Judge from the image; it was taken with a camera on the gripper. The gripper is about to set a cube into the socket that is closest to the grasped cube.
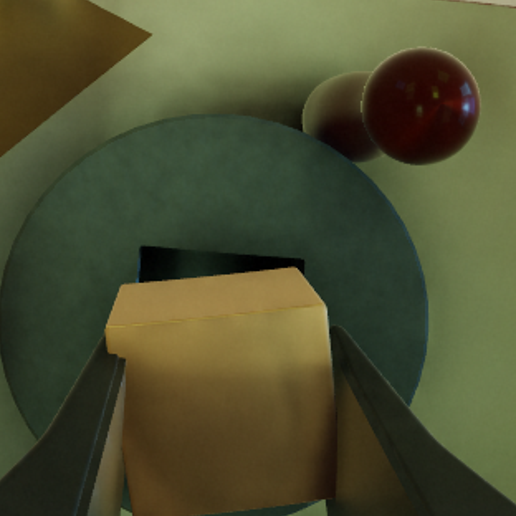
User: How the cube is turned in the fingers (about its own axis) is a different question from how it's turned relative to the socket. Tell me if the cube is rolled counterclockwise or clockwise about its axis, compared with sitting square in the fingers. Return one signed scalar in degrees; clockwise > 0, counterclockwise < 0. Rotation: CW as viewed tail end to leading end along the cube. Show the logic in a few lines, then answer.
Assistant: Across its leading end, its midline runs from (130, 367) to (306, 348)
Square in the fingers, that would run from (129, 355) to (306, 361)
So it's rolled about 9° counterclockwise
Answer: -9

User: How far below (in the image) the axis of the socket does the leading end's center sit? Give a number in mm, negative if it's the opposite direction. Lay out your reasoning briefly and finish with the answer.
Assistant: Leading end at (218, 359), socket at (216, 332)
Gap along the axis ≈ 13.4 mm
Pushed straight in, it lands at (214, 341)
Its miss has a component of 9.3 px down in the image
Scale that way ≈ 5.24 px/mm
Offset = 9.3 / 5.24 = 1.8 mm
Answer: 1.8

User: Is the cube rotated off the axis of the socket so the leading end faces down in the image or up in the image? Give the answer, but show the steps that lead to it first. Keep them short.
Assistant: Leading end at (218, 359)
20 mm back along its center line: (224, 396)
If it were straight, that would be at (226, 392)
The difference has a component of 4.6 px down in the image
At about 6.44 px/mm, that's 4.6 / 6.44 = 0.7 mm
Its tail end leans asin(0.7 / 20) = 2° that way, so its leading end points up in the image
Answer: Up

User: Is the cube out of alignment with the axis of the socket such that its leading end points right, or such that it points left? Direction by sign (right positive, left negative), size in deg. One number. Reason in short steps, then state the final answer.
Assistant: Leading end at (218, 359)
20 mm back along its center line: (224, 396)
If it were straight, that would be at (226, 392)
The difference has a component of 1.8 px left
At about 6.91 px/mm, that's 1.8 / 6.91 = 0.3 mm
Its tail end leans asin(0.3 / 20) = 1° that way, so its leading end points right
Answer: 1

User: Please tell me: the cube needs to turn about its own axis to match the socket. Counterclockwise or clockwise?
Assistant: Clockwise

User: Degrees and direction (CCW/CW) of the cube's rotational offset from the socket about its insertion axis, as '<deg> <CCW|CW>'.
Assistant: 11 CCW

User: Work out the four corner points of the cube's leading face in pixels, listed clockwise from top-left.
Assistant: (119, 283), (297, 265), (314, 427), (141, 446)

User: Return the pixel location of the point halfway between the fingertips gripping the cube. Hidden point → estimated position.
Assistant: (218, 336)

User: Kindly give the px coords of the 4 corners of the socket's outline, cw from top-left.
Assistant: (139, 245), (305, 258), (291, 413), (127, 402)

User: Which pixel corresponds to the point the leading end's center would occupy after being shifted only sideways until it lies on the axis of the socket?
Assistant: (220, 349)
